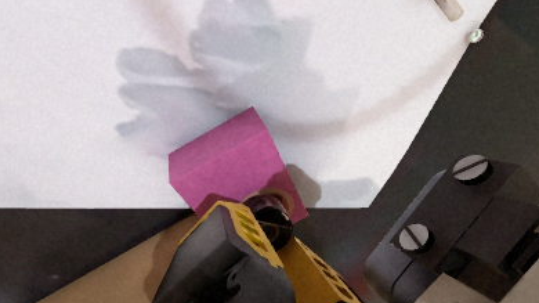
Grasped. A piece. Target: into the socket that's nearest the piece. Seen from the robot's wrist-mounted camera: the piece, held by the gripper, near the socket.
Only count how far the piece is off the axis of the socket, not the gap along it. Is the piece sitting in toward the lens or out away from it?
in

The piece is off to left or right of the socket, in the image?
Left

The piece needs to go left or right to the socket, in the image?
Right

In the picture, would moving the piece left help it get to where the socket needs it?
No

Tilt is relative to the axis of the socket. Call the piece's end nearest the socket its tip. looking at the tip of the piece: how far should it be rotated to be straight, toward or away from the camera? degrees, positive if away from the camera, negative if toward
-16°
